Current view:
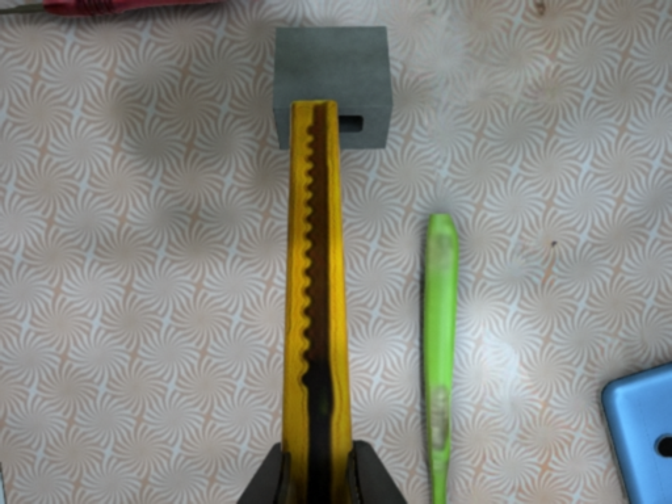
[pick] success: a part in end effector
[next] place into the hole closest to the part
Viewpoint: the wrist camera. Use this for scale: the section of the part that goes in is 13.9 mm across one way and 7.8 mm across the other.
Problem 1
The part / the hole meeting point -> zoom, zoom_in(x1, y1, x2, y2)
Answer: zoom_in(150, 0, 450, 300)
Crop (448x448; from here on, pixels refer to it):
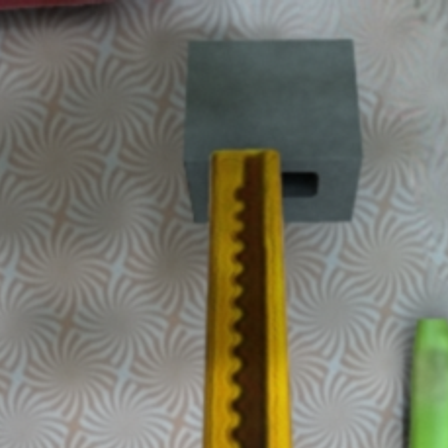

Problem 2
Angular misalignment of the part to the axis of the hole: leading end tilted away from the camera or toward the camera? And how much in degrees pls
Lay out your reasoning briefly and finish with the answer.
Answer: If it were straight, the part would be seen about 49° from end-on
It's seen about 42° from end-on
Its rear end leans 49 - 42 = 7° toward the camera, so its leading end points away from the camera
Answer: Away, 7°

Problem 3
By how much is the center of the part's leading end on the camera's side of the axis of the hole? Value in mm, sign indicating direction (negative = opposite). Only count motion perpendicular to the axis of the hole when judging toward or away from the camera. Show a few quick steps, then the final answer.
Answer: Leading end at [245, 161], hole at [285, 185]
Gap along the axis ≈ 3.7 mm
Pushed straight in, it lands at [245, 147]
Its miss has a component of 38.2 px toward the camera
Scale that way ≈ 3.15 px/mm
Offset = 38.2 / 3.15 = 12.1 mm
Answer: +12.1

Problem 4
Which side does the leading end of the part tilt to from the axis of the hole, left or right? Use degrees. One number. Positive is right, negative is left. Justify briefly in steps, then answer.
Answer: Leading end at [245, 161]
50 mm back along its center line: [247, 372]
If it were straight, that would be at [245, 388]
The difference has a component of 2.8 px right
At about 5.84 px/mm, that's 2.8 / 5.84 = 0.5 mm
Its rear end leans asin(0.5 / 50) = 1° that way, so its leading end points left
Answer: -1

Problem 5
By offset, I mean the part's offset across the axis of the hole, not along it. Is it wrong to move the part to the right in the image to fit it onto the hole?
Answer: No

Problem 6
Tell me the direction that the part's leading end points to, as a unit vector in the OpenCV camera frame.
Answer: [-0.03, -0.86, 0.50]
